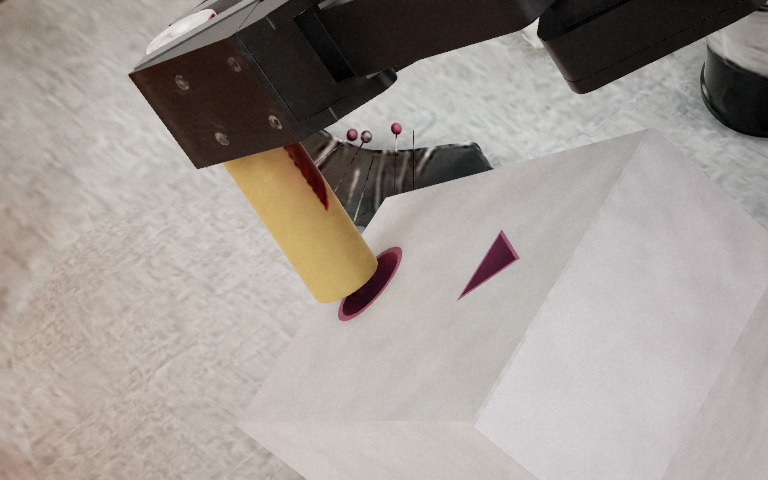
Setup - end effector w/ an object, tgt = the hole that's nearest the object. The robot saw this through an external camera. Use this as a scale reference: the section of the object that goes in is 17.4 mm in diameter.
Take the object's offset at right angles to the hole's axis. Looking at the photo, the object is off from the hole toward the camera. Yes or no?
Yes
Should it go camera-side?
No.
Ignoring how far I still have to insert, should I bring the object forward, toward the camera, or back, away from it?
I should bring it back.
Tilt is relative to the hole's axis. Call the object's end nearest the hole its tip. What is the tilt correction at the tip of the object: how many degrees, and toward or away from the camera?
5° toward the camera
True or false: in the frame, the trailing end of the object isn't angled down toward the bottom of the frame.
True
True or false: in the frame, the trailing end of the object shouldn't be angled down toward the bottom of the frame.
False
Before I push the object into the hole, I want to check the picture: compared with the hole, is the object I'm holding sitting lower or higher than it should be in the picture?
lower
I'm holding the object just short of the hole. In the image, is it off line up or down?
down
